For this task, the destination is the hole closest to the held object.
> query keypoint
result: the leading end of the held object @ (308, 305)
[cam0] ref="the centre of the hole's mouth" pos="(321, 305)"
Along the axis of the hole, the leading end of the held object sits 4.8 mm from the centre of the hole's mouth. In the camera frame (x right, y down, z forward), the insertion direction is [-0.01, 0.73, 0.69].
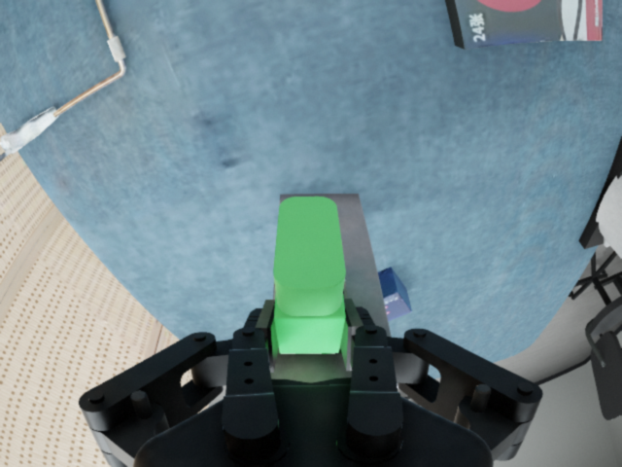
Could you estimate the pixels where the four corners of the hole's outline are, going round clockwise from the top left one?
(295, 266), (343, 265), (354, 352), (295, 354)
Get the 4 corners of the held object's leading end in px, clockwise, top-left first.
(283, 265), (331, 265), (339, 353), (279, 354)
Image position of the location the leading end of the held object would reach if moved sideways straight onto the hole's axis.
(322, 301)
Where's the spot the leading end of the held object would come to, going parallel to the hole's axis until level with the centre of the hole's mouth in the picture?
(308, 310)
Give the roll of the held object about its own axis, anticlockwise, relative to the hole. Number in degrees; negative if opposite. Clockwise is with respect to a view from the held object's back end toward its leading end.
-0.6
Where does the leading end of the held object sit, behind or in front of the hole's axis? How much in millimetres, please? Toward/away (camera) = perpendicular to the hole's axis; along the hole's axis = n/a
in front, 3.5 mm
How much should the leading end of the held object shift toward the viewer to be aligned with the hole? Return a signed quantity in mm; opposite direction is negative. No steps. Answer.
-3.5
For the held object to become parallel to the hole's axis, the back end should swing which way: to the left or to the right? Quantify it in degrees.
left, 0.3 degrees
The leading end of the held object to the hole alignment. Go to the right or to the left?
right
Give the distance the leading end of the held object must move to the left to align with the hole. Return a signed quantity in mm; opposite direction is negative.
-7.8
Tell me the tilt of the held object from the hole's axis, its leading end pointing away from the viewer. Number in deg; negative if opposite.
-1.3
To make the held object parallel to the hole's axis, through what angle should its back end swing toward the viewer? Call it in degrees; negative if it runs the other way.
+1.3
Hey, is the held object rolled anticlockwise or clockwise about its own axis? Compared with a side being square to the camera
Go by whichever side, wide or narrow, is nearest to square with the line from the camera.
anticlockwise
